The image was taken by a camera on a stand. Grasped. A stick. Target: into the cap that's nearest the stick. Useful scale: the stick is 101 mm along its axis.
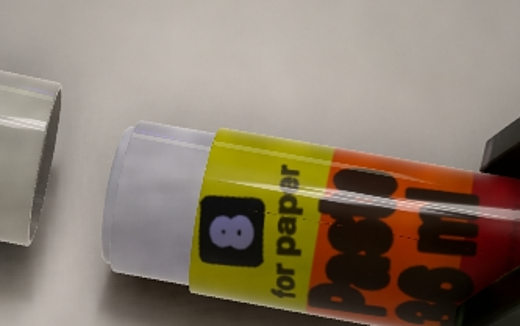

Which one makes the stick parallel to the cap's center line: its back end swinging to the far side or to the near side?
Far side
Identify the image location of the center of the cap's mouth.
[45, 164]
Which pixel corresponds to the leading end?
[116, 194]
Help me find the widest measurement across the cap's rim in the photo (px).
154 px
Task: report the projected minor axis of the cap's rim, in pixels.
12 px
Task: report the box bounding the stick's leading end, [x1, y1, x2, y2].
[99, 125, 132, 262]
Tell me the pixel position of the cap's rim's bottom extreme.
[30, 241]
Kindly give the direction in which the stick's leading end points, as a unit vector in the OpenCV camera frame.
[-0.98, -0.17, 0.08]
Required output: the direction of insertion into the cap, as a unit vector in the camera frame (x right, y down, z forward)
[-0.98, -0.20, -0.04]
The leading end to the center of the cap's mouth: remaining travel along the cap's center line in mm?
13.0 mm
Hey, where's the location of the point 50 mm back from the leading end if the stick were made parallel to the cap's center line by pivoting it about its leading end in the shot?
[396, 250]
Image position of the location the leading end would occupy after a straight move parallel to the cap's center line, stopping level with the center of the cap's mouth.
[42, 179]
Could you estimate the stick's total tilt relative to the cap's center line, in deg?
7°
